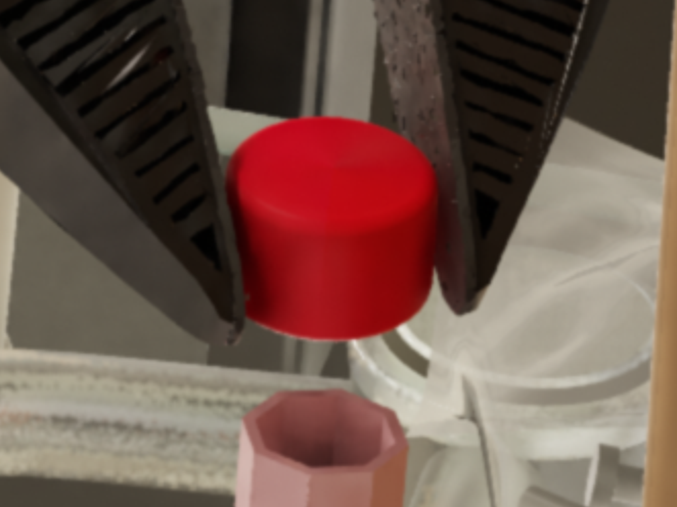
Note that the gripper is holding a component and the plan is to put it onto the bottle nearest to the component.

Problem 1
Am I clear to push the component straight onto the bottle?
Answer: No. Tilt the component's tail end 4 degrees away from the viewer, pivoting on its leading end. Move the component 1.7 mm to the right and 2.8 mm toward the viewer. Then guide it straight on.
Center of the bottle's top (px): (326, 431)
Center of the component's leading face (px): (323, 285)
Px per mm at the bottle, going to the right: 9.0
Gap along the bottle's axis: 17.1 mm
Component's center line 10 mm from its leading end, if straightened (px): (329, 206)
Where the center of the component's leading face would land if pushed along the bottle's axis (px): (312, 416)
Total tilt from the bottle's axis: 4 degrees
